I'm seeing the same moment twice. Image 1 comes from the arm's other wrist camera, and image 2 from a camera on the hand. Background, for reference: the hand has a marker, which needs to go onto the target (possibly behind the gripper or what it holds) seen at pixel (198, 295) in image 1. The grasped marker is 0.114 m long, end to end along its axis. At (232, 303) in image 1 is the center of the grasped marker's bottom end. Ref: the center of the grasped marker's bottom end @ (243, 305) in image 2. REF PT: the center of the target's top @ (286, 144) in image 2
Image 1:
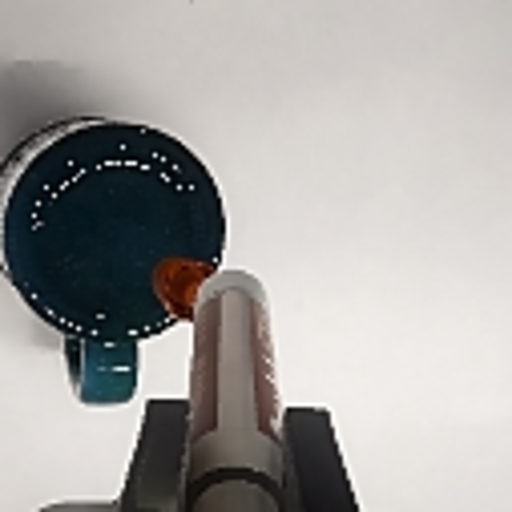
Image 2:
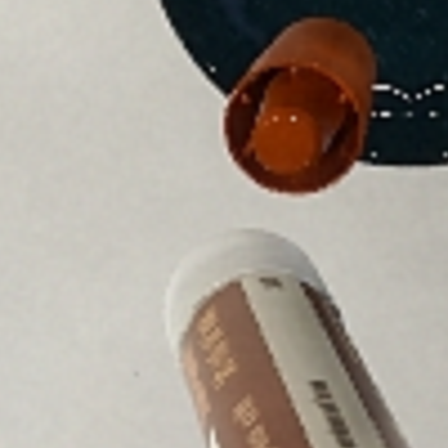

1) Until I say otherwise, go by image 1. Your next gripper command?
Tilt the marker's tail end 17 degrees right and 8 degrees up in the image, pivoting on its leading end. Shift the marker 1.5 mm right and 5.0 mm down in the image. Then slide it straight on.
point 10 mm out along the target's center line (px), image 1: (207, 302)
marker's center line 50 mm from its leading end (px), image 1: (233, 390)
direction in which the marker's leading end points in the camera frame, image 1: [0.02, -0.22, 0.97]
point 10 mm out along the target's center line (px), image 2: (272, 173)
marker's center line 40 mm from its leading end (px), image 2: (295, 429)
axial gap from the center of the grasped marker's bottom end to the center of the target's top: 37.3 mm
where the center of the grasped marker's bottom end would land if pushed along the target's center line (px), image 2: (296, 183)
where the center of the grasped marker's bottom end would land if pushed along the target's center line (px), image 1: (193, 278)
